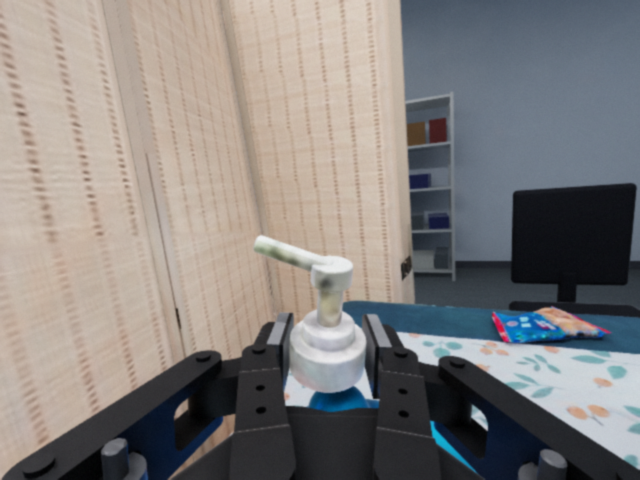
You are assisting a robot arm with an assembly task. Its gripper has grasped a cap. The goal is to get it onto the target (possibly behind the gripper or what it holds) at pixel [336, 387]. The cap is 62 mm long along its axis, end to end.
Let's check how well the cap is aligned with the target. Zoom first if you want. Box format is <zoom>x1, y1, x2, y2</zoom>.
<zoom>270, 260, 410, 400</zoom>
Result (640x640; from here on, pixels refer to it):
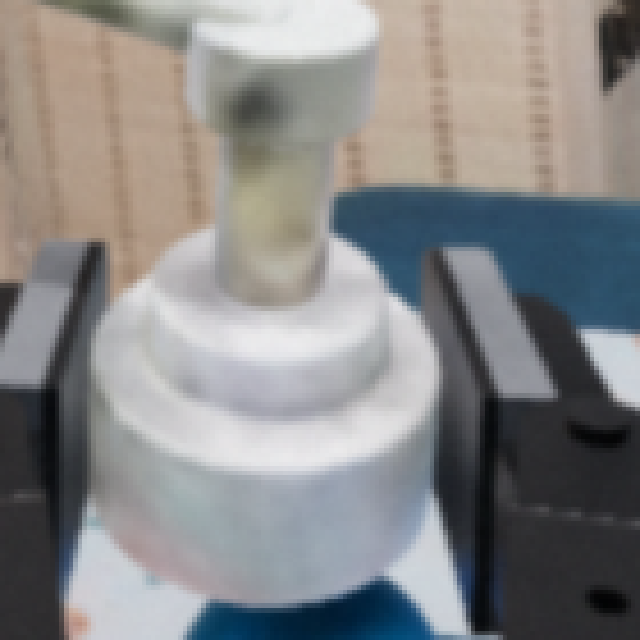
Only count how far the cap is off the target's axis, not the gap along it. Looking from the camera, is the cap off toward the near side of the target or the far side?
Far side
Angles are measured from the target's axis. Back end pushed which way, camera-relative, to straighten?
Away from the camera.
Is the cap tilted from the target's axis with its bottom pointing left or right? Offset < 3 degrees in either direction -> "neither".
left
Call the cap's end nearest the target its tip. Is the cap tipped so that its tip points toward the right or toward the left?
Its tip points toward the left.
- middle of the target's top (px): (302, 581)
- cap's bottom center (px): (258, 477)
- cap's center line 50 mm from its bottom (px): (283, 44)
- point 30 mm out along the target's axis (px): (278, 310)
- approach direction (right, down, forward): [0.09, 0.98, 0.18]
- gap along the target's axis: 9 mm
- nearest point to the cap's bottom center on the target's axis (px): (295, 506)
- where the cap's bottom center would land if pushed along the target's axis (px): (264, 550)
